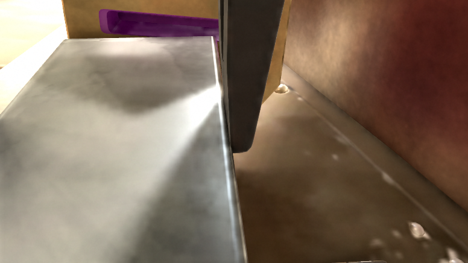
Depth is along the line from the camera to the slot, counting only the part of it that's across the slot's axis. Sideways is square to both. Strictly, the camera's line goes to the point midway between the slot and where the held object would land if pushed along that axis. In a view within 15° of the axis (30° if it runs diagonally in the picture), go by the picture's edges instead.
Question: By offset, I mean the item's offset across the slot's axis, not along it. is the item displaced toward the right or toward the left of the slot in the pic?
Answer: toward the left
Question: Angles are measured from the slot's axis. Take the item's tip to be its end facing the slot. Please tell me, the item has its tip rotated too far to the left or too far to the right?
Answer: Too far to the left.
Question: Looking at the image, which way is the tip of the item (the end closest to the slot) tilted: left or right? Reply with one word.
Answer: left
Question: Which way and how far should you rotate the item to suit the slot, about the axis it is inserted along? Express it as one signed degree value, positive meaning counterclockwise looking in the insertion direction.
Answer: -5°
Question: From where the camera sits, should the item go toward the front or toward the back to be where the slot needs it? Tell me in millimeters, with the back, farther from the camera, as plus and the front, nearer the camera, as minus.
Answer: -6.9 mm
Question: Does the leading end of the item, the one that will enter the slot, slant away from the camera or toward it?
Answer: away
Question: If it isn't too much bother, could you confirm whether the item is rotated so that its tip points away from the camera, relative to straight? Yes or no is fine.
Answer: Yes
